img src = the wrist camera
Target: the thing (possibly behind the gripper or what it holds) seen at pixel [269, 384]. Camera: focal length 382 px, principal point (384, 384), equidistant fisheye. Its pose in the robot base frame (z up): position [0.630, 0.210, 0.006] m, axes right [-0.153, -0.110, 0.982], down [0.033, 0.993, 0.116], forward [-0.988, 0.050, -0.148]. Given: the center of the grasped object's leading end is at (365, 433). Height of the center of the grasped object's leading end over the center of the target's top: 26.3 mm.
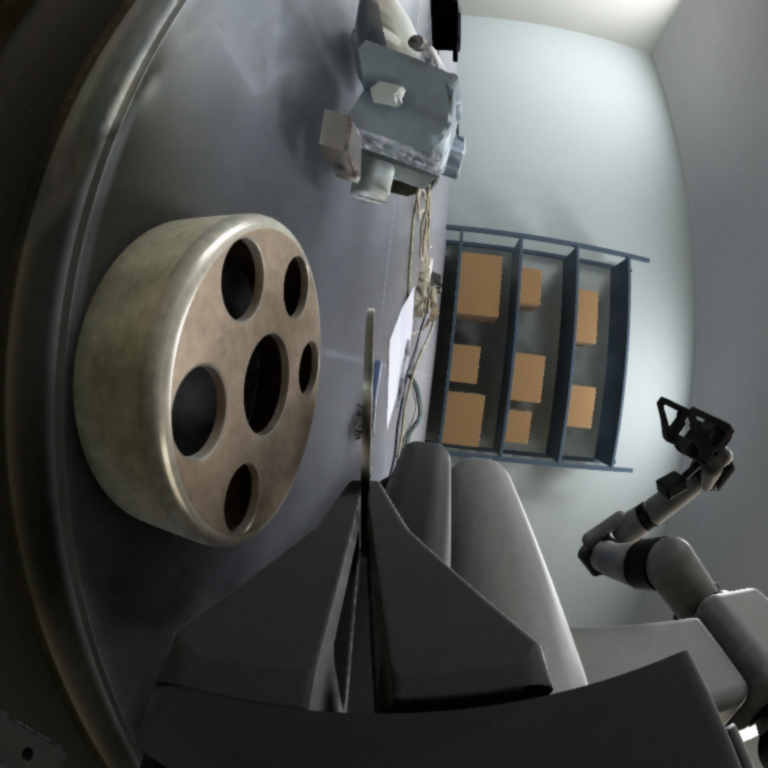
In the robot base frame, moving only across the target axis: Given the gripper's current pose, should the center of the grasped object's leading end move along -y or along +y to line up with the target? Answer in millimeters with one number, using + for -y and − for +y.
16.0
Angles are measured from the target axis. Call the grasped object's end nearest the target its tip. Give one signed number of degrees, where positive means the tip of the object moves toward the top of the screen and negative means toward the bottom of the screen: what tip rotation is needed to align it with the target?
6.3
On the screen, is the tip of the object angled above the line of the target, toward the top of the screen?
No
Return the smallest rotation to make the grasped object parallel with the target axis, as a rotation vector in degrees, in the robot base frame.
[-5, 10, 0]
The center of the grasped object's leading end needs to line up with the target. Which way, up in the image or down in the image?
Up
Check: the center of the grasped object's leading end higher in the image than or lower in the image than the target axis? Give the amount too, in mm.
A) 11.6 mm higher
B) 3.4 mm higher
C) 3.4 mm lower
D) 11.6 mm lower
D
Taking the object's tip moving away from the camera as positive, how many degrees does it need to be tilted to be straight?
9.6°
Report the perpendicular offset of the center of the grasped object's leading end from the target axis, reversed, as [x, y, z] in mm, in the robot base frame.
[29.0, -16.0, 0.0]
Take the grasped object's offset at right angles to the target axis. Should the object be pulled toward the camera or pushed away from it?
pulled
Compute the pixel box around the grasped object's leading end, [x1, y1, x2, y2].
[360, 308, 368, 557]
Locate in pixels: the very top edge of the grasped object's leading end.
(368, 312)
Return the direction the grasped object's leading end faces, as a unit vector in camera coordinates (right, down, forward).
[-1.00, -0.02, -0.03]
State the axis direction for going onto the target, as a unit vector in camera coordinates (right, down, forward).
[-0.98, -0.12, 0.15]
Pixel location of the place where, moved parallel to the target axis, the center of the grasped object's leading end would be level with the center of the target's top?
(299, 423)
